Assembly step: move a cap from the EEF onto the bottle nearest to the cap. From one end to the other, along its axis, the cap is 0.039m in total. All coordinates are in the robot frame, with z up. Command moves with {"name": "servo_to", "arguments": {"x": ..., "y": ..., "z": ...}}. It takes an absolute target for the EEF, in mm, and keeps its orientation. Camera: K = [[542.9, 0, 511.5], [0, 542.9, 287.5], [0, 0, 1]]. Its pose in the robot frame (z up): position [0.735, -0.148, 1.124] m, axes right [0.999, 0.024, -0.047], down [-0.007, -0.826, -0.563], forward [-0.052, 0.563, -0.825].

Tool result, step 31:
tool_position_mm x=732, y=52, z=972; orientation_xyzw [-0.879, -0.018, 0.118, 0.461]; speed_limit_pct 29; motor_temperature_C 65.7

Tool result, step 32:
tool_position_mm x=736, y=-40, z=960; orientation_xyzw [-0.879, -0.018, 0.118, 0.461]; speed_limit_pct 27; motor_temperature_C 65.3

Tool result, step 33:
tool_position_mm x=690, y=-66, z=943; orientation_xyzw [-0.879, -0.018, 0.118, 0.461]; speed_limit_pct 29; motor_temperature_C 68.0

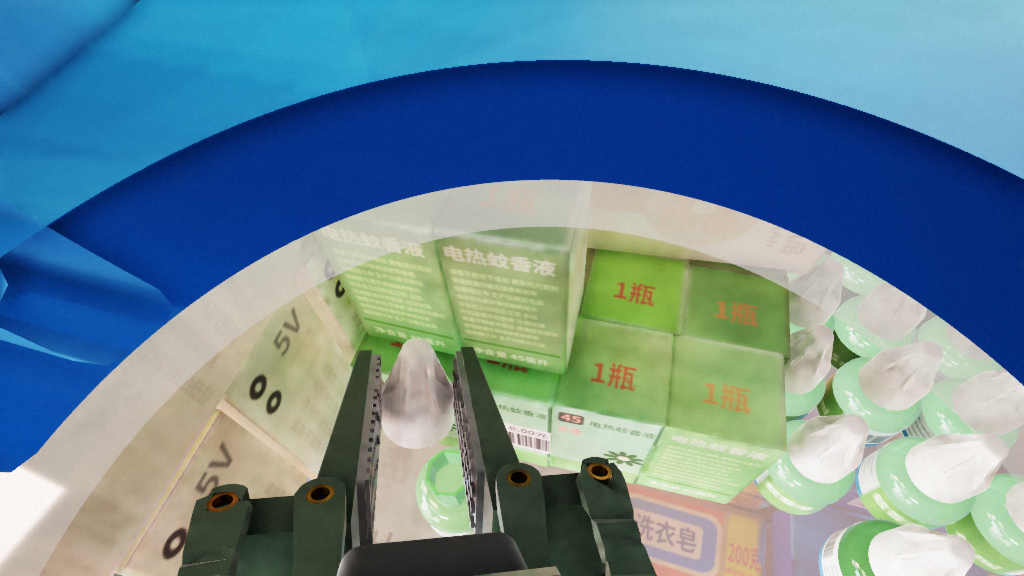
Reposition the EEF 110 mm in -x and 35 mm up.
{"name": "servo_to", "arguments": {"x": 580, "y": -66, "z": 978}}
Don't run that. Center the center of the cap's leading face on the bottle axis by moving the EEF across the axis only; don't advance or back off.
{"name": "servo_to", "arguments": {"x": 695, "y": -72, "z": 943}}
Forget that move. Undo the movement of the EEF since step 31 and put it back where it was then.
{"name": "servo_to", "arguments": {"x": 732, "y": 52, "z": 972}}
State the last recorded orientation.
[-0.879, -0.018, 0.118, 0.461]
